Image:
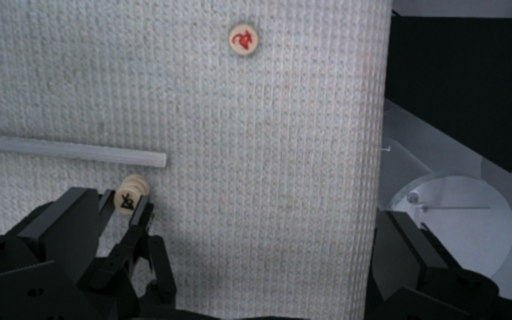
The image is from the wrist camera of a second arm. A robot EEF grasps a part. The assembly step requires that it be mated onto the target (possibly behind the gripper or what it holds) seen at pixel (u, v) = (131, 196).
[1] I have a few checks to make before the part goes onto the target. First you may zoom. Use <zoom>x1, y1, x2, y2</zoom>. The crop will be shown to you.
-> <zoom>70, 140, 170, 240</zoom>
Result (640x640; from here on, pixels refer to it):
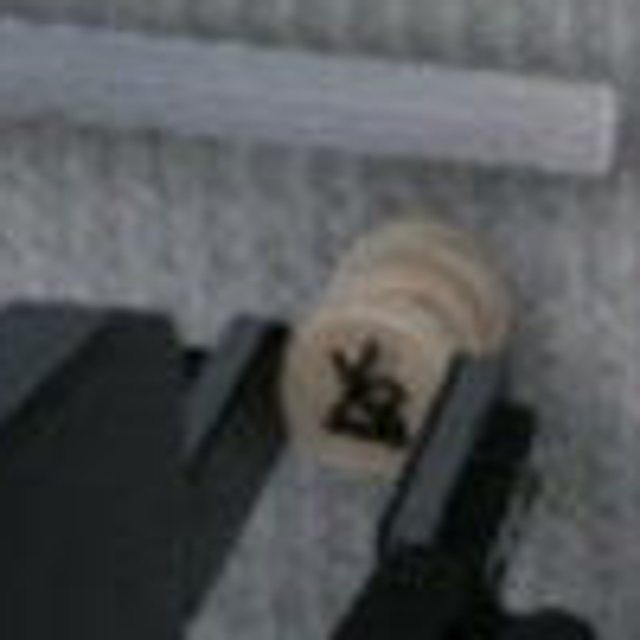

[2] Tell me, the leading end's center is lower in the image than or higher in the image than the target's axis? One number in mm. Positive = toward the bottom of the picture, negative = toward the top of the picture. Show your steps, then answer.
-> Leading end at [388, 368], target at [392, 360]
Gap along the axis ≈ 2.3 mm
Pushed straight on, it lands at [392, 362]
Its miss has a component of 1.9 px toward the bottom of the picture
Scale that way ≈ 6.8 px/mm
Offset = 1.9 / 6.8 = 0.3 mm
=> 0.3

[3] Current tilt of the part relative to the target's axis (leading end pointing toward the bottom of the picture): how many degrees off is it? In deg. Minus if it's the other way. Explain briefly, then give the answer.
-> Leading end at [388, 368]
10 mm back along its center line: [365, 393]
If it were straight, that would be at [371, 395]
The difference has a component of 1.8 px toward the top of the picture
At about 6.97 px/mm, that's 1.8 / 6.97 = 0.3 mm
Its back end leans asin(0.3 / 10) = 2° that way, so its leading end points toward the bottom of the picture
=> 2

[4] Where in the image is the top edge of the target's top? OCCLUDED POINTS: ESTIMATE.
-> [386, 280]

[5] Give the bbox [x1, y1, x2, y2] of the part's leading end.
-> [303, 286, 473, 448]

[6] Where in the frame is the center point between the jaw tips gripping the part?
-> [360, 418]

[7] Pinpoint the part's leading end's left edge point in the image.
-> [303, 366]

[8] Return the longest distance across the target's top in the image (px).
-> 172 px

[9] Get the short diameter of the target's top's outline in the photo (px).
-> 155 px

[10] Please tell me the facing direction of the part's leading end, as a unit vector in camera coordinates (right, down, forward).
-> [0.06, -0.27, 0.96]

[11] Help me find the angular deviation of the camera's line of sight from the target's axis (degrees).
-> 25 degrees

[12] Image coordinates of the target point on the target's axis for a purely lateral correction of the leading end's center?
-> [388, 366]
